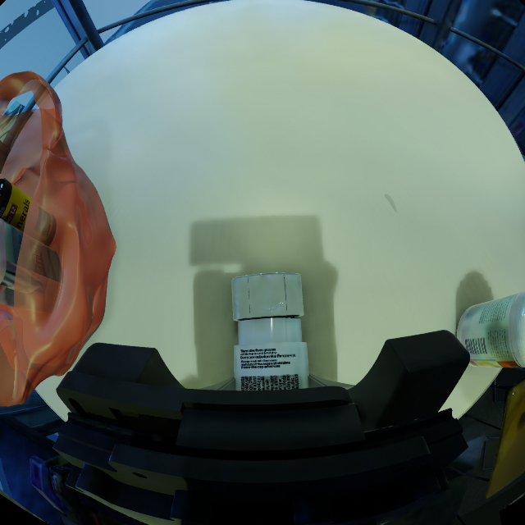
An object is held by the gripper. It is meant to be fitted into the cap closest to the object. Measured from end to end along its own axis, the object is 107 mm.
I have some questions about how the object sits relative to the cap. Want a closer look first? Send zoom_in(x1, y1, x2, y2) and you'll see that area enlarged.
zoom_in(220, 290, 330, 400)
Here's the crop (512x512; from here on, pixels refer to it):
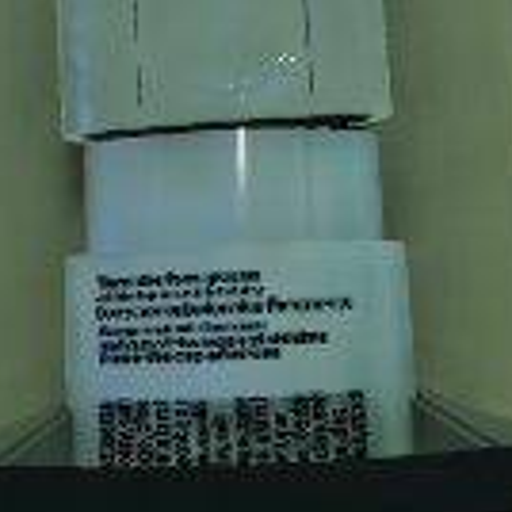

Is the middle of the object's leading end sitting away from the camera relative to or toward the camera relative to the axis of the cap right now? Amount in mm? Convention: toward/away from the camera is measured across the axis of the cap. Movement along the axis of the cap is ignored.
Unclear from this view: probably between 15.0 mm toward and 13.0 mm away. I'd look again from closer, or from another side.

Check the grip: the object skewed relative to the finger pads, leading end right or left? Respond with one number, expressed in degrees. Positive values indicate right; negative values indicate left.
0
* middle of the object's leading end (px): (231, 149)
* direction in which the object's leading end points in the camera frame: [-0.03, -0.90, 0.43]

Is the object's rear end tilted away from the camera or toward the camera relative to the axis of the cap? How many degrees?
9° toward

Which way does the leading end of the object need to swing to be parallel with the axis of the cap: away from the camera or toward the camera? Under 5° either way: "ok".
toward
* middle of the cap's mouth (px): (228, 129)
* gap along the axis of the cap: 2.9 mm
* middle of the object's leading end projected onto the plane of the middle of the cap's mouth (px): (230, 129)
